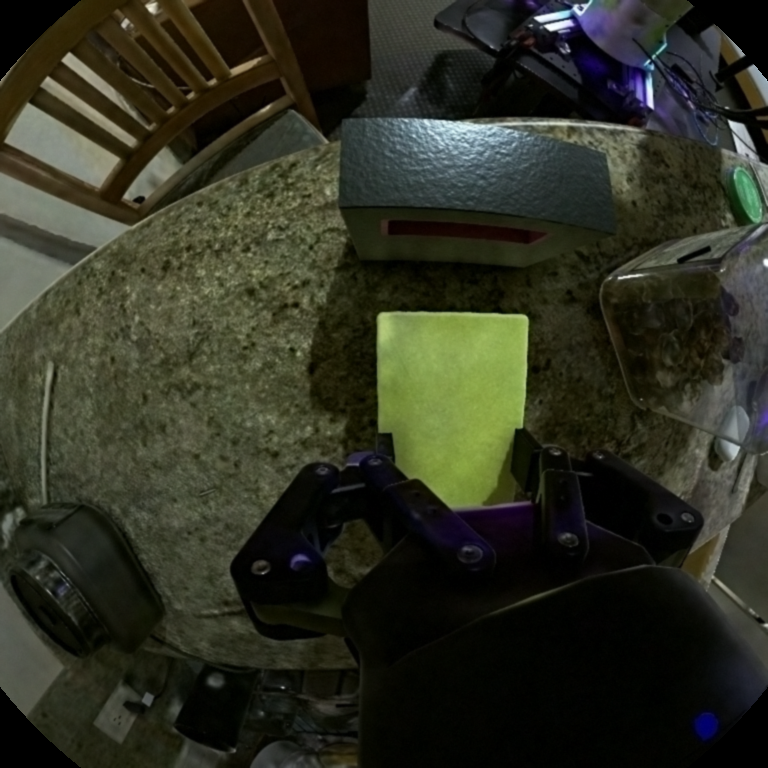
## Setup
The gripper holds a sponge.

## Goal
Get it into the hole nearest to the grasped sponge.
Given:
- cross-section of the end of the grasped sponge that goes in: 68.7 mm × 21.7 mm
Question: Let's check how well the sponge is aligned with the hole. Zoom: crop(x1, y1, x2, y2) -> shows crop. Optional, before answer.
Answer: crop(240, 210, 650, 620)
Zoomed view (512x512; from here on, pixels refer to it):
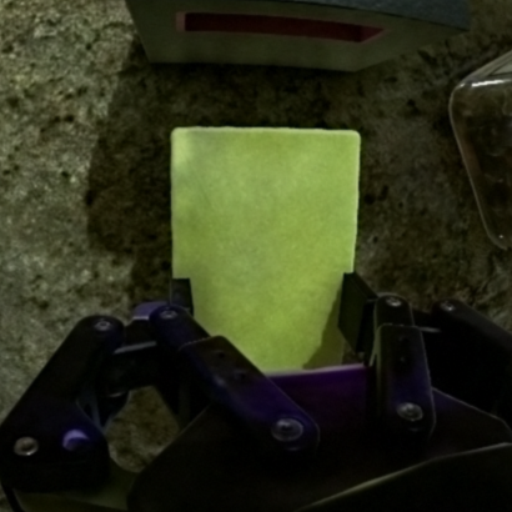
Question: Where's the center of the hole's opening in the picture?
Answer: x=283, y=26
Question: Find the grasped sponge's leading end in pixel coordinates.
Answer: x=264, y=127
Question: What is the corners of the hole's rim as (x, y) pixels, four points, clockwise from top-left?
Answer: x=185, y=12, x=386, y=29, x=360, y=42, x=184, y=31
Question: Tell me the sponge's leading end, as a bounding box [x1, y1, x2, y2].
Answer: [171, 126, 361, 130]
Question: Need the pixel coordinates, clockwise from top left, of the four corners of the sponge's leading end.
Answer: x=171, y=126, x=361, y=130, x=339, y=130, x=172, y=128
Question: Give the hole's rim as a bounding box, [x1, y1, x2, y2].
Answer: [184, 12, 386, 42]
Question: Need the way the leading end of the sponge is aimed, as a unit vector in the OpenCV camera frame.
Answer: [-0.01, -0.98, -0.18]
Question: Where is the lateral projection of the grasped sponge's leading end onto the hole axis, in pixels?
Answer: x=284, y=127
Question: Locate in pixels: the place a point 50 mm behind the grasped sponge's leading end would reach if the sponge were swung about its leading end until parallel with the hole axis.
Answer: x=260, y=260
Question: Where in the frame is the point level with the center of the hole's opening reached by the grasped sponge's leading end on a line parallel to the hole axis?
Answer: x=264, y=29
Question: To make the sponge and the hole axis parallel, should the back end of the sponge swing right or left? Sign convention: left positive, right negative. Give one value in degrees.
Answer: +1
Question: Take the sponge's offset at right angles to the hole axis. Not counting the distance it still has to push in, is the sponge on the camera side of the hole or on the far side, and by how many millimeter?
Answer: On the far side, 4 mm.
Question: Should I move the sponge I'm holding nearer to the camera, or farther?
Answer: I should move it nearer.
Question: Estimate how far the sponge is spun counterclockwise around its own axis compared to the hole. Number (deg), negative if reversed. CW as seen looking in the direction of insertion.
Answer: 0
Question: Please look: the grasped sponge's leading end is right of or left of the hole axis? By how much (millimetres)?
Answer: Left, 7 mm
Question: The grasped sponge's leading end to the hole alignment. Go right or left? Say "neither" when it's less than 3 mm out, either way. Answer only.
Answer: Right
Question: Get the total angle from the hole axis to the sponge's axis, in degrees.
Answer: 1 deg
